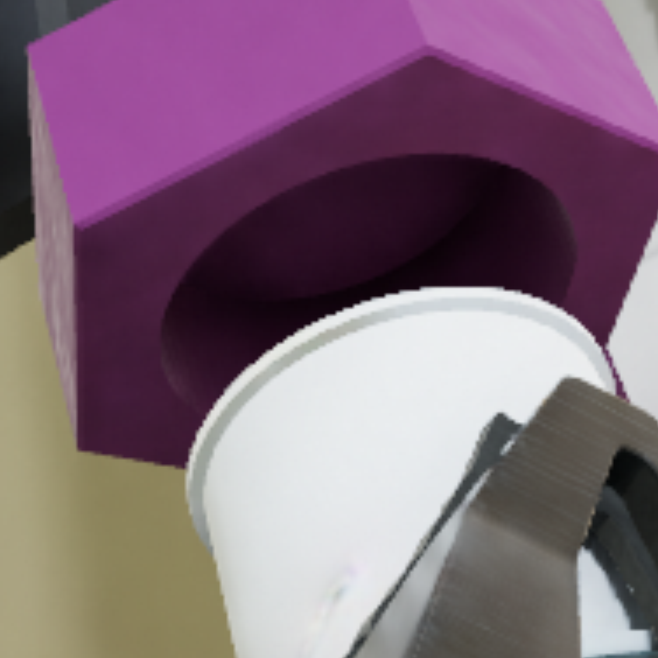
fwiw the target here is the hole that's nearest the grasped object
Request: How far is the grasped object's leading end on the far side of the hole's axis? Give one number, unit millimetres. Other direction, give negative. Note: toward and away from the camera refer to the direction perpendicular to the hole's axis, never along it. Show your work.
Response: Leading end at (403, 449), hole at (373, 310)
Gap along the axis ≈ 22.9 mm
Pushed straight in, it lands at (347, 293)
Its miss has a component of 25.0 px nearer to the camera
Scale that way ≈ 5.01 px/mm
Offset = 25.0 / 5.01 = 5.0 mm
Answer: -5.0
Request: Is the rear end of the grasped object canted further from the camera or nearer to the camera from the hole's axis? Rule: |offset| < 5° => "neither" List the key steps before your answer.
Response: If it were straight, the grasped object would be seen about 59° from end-on
It's seen about 51° from end-on
Its rear end leans 59 - 51 = 8° nearer to the camera, so its leading end points further from the camera
Answer: nearer
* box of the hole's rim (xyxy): [160, 154, 576, 439]
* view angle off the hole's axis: 54°
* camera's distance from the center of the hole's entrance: 19.9 cm
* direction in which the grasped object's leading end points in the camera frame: [-0.29, -0.73, 0.61]
